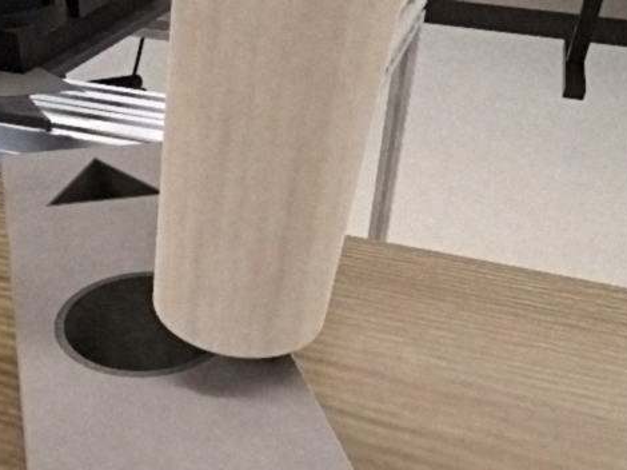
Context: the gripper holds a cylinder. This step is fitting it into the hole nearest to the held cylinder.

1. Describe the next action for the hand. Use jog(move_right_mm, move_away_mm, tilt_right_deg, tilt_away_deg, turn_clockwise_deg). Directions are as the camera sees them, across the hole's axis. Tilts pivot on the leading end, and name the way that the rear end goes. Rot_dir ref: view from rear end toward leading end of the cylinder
jog(-16.8, 9.5, -6, -1, 0)
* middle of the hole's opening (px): (146, 319)
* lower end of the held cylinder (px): (238, 308)
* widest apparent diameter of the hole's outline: 163 px
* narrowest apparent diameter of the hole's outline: 94 px
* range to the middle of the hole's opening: 14.1 cm
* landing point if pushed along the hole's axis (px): (238, 347)
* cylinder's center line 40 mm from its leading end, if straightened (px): (243, 68)
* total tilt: 6°
